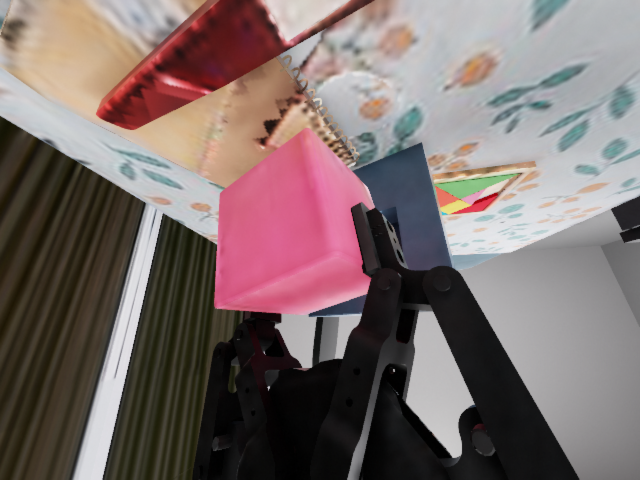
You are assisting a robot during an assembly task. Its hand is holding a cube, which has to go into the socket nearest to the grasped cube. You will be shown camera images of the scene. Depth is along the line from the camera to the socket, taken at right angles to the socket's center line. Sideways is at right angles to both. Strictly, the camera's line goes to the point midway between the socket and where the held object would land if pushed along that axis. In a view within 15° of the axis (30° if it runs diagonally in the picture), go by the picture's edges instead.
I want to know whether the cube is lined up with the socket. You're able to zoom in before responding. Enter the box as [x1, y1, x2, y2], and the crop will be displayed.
[190, 110, 510, 430]
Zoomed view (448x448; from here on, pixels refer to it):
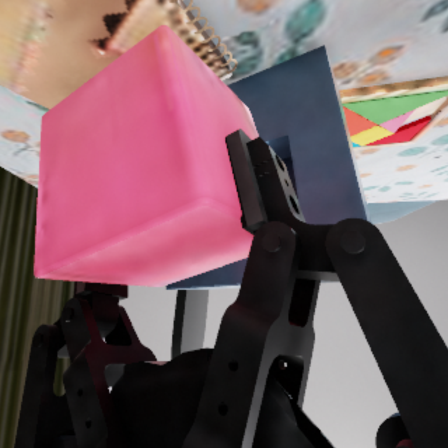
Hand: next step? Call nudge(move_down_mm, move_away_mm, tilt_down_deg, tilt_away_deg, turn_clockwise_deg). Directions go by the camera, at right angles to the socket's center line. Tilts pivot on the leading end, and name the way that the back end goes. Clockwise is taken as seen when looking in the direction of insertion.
nudge(-12.1, 17.9, 2, -2, 12)
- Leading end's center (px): x=205, y=197
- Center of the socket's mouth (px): x=243, y=195
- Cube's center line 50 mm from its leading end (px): x=139, y=162
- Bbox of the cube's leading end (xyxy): [142, 108, 299, 288]
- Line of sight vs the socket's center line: 27°
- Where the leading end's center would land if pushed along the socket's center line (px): x=256, y=221
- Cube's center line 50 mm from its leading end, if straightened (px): x=140, y=167
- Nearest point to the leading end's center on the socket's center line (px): x=191, y=163
